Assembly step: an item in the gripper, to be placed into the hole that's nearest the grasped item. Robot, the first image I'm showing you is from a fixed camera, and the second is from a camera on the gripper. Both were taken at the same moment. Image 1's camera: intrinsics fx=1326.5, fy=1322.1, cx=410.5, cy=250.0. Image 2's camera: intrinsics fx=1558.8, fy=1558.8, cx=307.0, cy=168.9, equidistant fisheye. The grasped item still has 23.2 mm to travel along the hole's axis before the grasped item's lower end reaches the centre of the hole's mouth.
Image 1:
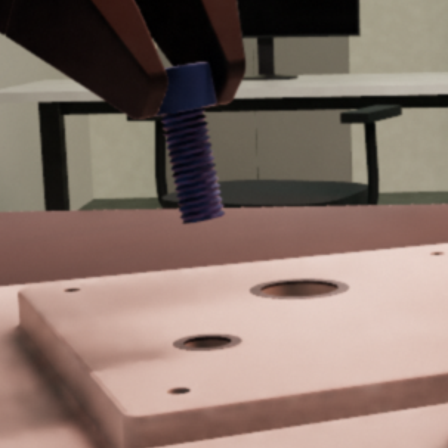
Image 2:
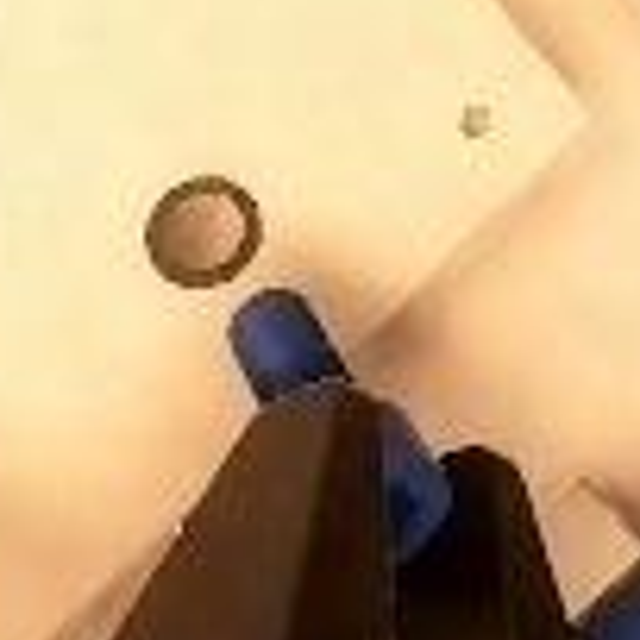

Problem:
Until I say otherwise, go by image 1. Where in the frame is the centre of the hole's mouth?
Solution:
[207, 342]
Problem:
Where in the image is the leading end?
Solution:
[203, 218]
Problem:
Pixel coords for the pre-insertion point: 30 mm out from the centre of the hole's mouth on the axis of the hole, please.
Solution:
[200, 182]
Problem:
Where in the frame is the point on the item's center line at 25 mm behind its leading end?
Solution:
[175, 83]
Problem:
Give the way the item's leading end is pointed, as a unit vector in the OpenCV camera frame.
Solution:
[0.18, 0.97, 0.15]
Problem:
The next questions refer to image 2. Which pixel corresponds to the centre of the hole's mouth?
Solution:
[204, 233]
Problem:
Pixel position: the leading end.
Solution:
[268, 323]
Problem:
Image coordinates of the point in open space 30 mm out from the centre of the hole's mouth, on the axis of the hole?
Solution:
[288, 360]
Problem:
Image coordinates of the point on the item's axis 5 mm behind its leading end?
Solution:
[285, 355]
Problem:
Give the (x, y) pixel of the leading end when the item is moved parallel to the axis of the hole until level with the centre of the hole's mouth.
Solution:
[205, 230]
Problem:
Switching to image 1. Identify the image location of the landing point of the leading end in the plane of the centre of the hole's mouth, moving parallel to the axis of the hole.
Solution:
[208, 342]
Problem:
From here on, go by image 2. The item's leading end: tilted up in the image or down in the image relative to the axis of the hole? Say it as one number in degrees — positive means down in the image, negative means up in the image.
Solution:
-9
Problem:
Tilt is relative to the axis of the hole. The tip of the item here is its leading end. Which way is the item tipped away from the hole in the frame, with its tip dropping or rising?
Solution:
rising
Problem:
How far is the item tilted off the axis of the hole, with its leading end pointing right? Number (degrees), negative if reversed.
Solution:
-1
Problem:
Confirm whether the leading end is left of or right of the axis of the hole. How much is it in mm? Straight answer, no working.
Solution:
right, 0.1 mm
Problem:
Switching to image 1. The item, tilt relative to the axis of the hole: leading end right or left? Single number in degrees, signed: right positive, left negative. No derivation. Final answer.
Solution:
9
